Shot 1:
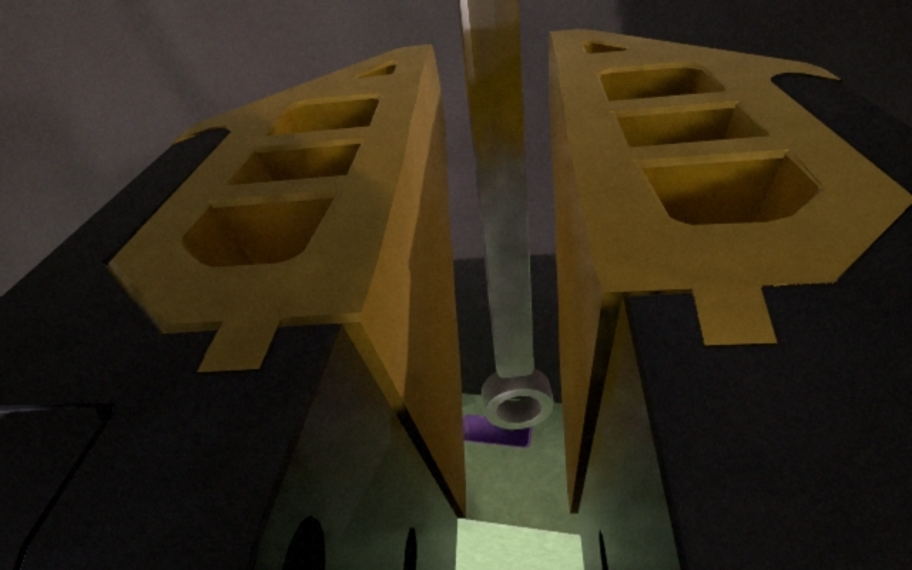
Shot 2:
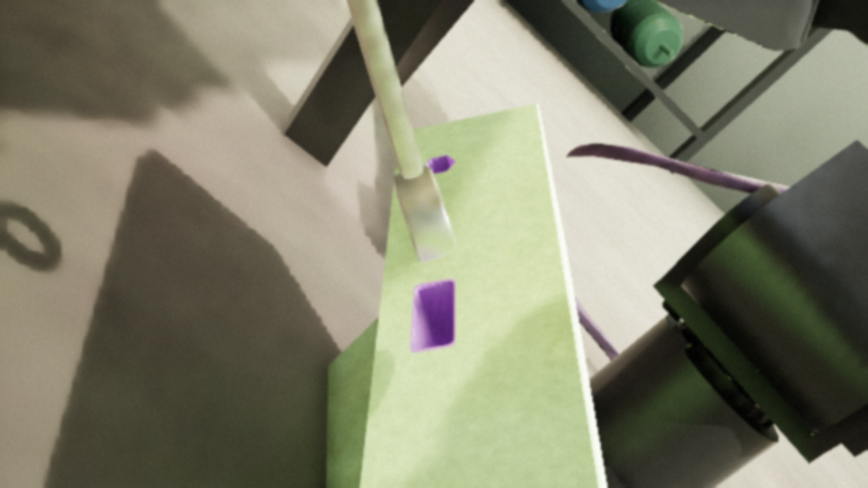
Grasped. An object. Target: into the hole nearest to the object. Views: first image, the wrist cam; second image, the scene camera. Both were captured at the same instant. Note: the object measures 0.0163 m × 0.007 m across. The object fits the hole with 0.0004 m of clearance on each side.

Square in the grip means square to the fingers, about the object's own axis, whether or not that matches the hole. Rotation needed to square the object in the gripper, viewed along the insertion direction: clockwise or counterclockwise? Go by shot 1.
Clockwise
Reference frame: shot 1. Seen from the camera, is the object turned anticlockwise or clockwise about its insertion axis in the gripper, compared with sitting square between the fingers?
Anticlockwise
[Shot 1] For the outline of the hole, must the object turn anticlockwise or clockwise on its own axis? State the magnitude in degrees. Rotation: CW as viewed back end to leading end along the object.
14 degrees clockwise
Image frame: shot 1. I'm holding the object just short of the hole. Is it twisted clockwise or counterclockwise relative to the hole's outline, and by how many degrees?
Counterclockwise, 14 degrees.
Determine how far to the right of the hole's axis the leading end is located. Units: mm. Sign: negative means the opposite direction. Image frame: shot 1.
+6
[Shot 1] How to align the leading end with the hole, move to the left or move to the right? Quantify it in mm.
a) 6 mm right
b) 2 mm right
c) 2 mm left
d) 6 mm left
d
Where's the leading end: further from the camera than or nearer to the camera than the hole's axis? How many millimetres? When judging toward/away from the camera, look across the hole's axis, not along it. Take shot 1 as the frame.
3 mm nearer
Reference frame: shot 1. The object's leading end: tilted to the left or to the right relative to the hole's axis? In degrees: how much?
2 degrees right
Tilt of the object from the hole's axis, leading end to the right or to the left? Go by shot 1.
right
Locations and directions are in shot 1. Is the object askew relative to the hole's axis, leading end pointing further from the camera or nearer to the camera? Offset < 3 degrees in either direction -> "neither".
neither
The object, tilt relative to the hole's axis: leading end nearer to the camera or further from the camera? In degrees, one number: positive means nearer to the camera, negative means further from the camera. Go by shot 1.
-1
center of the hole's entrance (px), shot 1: (496, 430)
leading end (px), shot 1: (518, 418)
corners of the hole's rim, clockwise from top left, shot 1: (466, 415), (530, 421), (527, 447), (461, 439)
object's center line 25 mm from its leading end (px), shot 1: (513, 351)
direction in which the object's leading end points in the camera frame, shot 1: [0.11, 0.72, 0.68]
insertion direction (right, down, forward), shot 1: [0.08, 0.74, 0.67]
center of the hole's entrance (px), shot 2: (433, 313)
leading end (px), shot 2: (434, 248)
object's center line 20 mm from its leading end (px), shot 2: (407, 159)
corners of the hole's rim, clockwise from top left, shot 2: (415, 286), (454, 280), (453, 343), (411, 350)
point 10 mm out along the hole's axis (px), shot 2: (419, 273)
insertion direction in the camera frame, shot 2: [0.25, 0.76, 0.60]
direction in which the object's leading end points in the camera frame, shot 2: [0.22, 0.75, 0.62]
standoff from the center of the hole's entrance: 10 mm
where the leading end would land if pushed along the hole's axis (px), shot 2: (447, 289)
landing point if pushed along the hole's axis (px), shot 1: (518, 442)
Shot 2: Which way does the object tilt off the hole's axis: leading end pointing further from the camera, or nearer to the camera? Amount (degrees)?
2 degrees further
